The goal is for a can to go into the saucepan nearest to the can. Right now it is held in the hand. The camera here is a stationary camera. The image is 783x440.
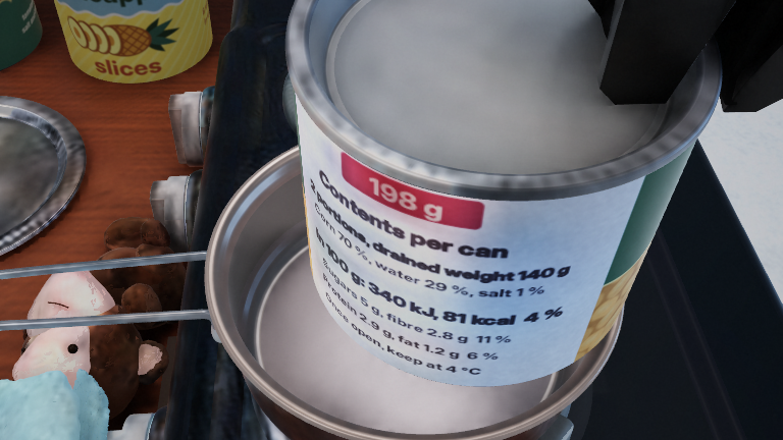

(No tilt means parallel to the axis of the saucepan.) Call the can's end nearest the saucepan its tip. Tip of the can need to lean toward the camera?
Yes

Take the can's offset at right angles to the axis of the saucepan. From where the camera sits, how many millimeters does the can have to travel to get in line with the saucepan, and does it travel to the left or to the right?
11 mm, to the left

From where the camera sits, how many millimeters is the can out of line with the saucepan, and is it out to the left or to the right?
11 mm, to the right

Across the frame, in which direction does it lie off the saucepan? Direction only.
right

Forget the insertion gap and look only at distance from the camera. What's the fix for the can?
Move it away from the camera.

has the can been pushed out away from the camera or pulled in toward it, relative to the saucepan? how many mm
pulled in toward the camera, 10 mm
